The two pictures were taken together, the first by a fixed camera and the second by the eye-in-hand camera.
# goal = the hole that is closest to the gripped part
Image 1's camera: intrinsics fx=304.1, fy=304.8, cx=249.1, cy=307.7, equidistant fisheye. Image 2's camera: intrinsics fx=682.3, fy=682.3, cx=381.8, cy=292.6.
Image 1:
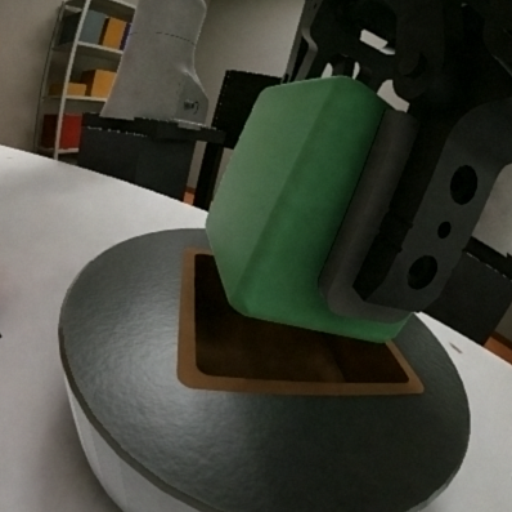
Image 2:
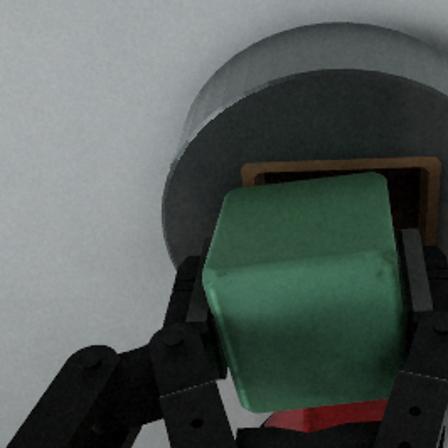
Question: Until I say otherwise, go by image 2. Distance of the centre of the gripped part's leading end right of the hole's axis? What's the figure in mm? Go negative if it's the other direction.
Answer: -8.8

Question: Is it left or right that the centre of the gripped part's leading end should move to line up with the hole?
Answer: right

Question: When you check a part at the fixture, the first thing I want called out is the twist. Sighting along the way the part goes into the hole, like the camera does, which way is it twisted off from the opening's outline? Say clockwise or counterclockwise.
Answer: counterclockwise

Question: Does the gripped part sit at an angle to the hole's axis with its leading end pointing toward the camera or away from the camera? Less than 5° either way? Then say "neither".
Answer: away

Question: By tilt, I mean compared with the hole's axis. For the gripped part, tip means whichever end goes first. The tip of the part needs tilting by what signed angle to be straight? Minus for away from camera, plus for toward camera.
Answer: +8°

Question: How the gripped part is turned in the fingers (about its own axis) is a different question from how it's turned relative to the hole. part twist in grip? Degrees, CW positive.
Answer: -6°

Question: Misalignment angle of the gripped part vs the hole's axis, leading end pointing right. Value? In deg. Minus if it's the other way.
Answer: 1
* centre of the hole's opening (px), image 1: [292, 309]
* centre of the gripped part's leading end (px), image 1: [290, 281]
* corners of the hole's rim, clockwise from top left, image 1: [194, 252], [337, 278], [412, 383], [196, 374]
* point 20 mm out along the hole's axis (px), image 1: [319, 241]
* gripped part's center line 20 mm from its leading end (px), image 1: [323, 219]
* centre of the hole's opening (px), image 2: [345, 239]
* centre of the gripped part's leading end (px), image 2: [317, 246]
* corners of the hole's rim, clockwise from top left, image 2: [252, 173], [429, 166], [422, 295], [273, 301]
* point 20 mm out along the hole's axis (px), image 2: [346, 281]
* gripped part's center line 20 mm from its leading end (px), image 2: [315, 281]
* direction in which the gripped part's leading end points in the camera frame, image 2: [-0.05, -0.57, 0.82]
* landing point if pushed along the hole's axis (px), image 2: [317, 239]
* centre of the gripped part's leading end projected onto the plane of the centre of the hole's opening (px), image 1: [286, 292]

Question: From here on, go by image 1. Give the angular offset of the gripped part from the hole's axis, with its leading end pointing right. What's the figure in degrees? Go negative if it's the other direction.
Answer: -7

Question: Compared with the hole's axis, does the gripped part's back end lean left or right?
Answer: right
